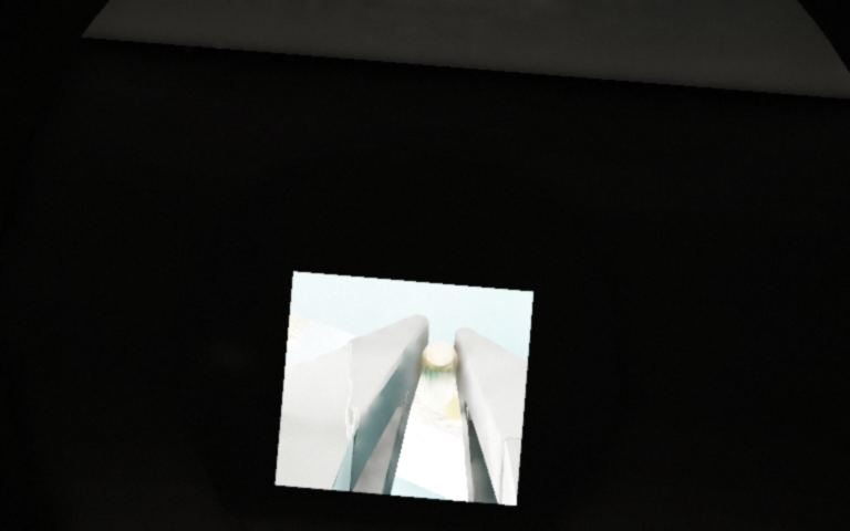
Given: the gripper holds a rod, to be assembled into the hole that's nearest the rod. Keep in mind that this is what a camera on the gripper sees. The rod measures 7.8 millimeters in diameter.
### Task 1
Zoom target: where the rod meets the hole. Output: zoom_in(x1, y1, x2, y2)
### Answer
zoom_in(380, 310, 500, 430)
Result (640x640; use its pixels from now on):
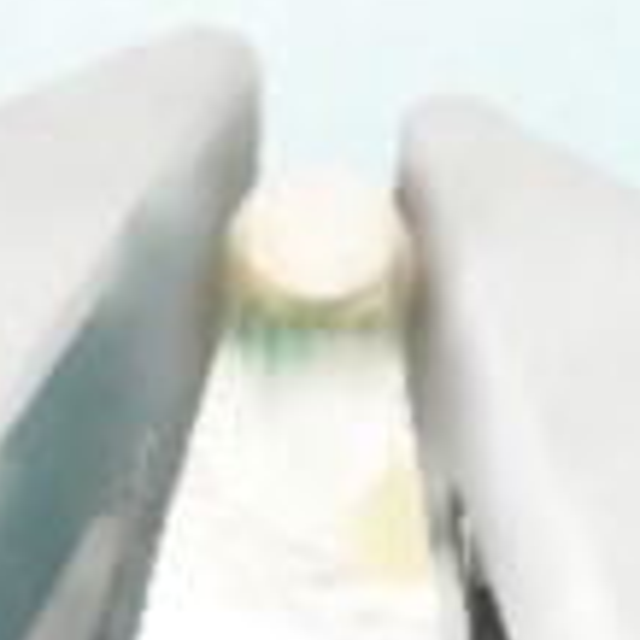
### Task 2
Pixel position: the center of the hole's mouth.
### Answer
(413, 504)
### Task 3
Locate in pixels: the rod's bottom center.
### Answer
(297, 465)
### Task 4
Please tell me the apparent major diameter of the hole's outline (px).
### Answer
177
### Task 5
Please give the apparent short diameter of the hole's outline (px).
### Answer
158
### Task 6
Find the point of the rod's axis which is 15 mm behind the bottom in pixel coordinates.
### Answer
(311, 328)
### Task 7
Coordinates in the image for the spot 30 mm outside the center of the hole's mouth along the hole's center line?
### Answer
(308, 176)
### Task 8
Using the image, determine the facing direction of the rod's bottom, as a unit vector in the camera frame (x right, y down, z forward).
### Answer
[-0.03, 0.52, 0.86]
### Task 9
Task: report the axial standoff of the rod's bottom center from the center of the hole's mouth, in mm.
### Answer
4
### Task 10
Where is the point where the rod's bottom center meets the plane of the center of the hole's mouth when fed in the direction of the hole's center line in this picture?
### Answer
(310, 500)
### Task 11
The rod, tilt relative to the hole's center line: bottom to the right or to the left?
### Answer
Left
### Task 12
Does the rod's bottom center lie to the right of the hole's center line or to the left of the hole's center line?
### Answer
Left
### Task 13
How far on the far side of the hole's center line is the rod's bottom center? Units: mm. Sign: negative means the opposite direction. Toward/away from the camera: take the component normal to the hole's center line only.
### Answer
2
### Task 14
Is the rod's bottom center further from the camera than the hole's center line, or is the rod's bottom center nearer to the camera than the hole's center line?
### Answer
Further
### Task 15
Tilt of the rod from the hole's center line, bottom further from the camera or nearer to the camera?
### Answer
Further
